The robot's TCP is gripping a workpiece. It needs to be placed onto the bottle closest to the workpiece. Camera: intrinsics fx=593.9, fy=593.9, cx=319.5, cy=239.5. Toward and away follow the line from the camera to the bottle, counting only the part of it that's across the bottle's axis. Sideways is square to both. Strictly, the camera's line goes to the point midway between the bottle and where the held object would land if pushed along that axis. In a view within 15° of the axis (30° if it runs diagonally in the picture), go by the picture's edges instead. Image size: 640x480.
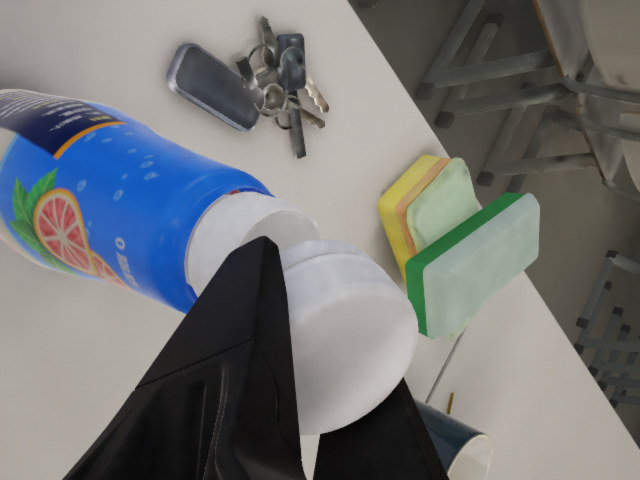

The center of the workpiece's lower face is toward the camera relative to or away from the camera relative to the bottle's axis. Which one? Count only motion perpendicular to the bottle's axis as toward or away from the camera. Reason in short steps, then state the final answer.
Leading end at (302, 313), bottle at (280, 268)
Gap along the axis ≈ 15.9 mm
Pushed straight on, it lands at (260, 293)
Its miss has a component of 7.5 px toward the camera
Scale that way ≈ 2.84 px/mm
Offset = 7.5 / 2.84 = 2.6 mm
Answer: toward
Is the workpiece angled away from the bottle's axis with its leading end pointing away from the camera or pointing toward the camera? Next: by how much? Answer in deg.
away, 7°
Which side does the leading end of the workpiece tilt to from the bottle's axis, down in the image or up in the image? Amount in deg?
up, 19°
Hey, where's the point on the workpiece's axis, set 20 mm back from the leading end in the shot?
(342, 366)
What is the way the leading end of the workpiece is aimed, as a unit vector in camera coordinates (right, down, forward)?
[-0.44, -0.47, 0.76]
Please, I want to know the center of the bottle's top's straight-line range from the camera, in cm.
15.4 cm
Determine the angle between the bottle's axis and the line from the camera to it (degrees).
44°
